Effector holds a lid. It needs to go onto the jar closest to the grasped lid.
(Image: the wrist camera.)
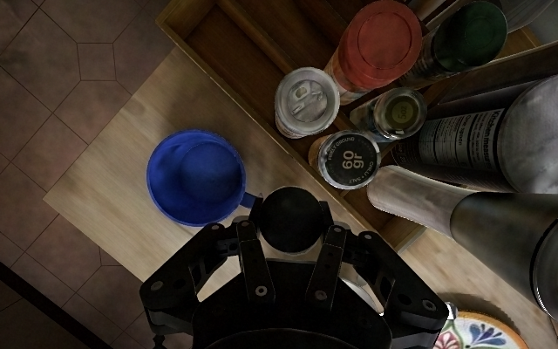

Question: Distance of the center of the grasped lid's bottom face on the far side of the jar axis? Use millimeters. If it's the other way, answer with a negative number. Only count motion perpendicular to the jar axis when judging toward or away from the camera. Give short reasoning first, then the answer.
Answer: Leading end at [290, 216], jar at [294, 232]
Gap along the axis ≈ 6.8 mm
Pushed straight on, it lands at [290, 213]
Its miss has a component of 18.8 px closer to the camera
Scale that way ≈ 1.11 px/mm
Offset = 18.8 / 1.11 = 16.9 mm
Answer: -16.9

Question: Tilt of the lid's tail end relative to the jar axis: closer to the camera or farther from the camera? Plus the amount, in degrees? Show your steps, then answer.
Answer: If it were straight, the lid would be seen about 18° from end-on
It's seen about 11° from end-on
Its tail end leans 18 - 11 = 7° closer to the camera, so its leading end points farther from the camera
Answer: 7° closer

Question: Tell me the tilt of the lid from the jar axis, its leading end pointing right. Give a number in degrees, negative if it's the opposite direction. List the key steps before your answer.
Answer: Leading end at [290, 216]
10 mm back along its center line: [290, 218]
If it were straight, that would be at [291, 220]
The difference has a component of 0.4 px left
At about 1.27 px/mm, that's 0.4 / 1.27 = 0.3 mm
Its tail end leans asin(0.3 / 10) = 2° that way, so its leading end points right
Answer: 2

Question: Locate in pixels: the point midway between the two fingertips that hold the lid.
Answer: [290, 207]

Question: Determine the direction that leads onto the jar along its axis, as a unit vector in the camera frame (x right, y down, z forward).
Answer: [-0.02, -0.13, 0.99]

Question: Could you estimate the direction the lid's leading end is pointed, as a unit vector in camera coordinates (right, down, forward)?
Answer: [0.04, -0.01, 1.00]

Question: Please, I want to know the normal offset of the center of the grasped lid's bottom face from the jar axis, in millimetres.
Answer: 17.0
